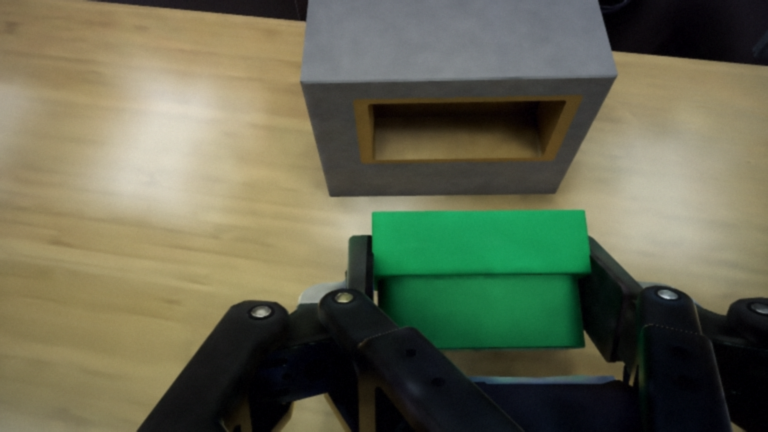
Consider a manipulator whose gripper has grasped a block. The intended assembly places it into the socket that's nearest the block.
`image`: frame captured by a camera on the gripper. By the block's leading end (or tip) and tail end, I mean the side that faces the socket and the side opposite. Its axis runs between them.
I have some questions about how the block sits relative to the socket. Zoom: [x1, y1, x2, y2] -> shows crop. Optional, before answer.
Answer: [250, 10, 650, 410]
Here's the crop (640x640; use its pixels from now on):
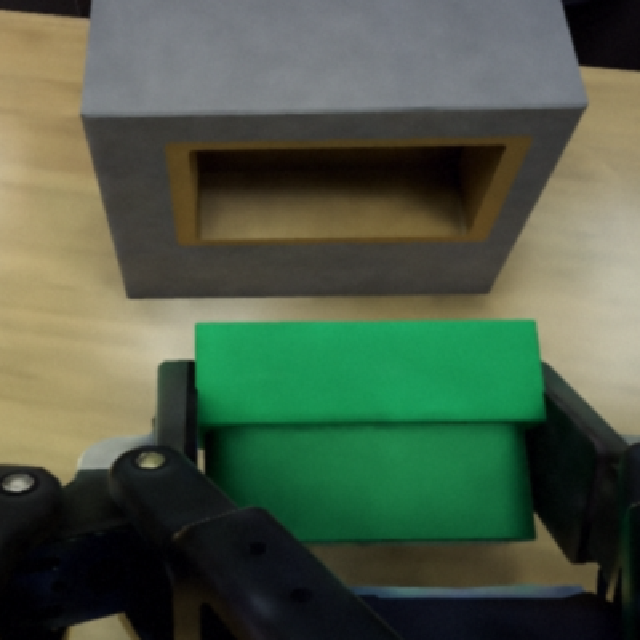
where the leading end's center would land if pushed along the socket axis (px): (339, 196)
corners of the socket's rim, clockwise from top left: (188, 150), (507, 144), (468, 235), (196, 240)
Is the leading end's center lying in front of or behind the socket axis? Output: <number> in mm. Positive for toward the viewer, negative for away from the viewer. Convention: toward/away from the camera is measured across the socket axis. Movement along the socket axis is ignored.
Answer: 0.0
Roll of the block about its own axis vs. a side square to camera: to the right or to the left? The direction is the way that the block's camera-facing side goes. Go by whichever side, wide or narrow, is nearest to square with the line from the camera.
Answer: right
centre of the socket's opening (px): (338, 196)
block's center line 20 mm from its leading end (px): (358, 442)
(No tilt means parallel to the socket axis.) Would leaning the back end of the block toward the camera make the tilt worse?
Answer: No
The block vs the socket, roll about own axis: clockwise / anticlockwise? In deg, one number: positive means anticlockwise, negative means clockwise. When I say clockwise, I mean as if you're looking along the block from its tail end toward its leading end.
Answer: -3
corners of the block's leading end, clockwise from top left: (194, 322), (537, 319), (482, 360), (195, 363)
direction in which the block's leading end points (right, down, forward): [-0.01, -0.96, 0.28]
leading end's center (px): (351, 343)
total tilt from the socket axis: 11 deg
